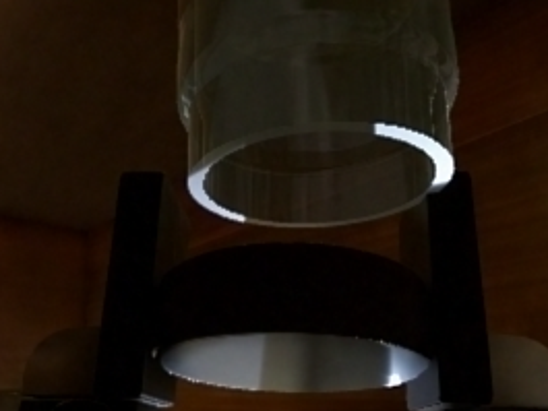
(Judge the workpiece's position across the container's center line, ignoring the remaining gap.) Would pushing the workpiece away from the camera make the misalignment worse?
Yes

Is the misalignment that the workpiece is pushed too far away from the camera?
Yes

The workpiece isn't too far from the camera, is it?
Yes, it is.

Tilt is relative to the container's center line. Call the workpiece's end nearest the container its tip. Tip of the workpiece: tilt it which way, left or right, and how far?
3° to the left

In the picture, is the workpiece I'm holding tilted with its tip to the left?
No

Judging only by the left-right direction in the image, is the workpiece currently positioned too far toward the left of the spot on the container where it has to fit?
Yes

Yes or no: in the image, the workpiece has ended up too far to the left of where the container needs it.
Yes

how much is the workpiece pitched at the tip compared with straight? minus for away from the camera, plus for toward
-11°
